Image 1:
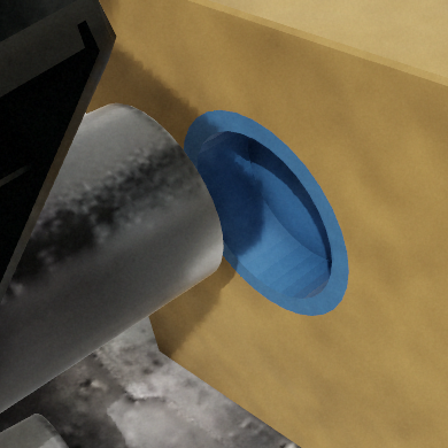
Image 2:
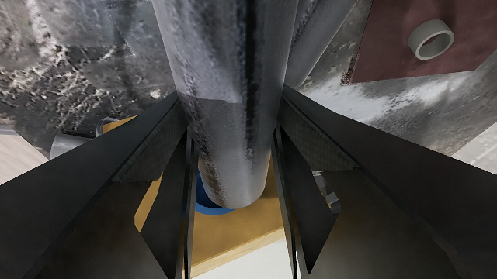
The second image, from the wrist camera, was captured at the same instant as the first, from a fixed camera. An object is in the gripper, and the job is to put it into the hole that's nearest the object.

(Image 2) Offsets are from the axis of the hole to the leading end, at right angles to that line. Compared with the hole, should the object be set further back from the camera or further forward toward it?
Further back
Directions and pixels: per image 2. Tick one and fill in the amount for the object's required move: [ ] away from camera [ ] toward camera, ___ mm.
Away from camera, 8.3 mm
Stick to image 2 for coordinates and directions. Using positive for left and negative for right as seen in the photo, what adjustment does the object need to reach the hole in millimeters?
+9.6 mm
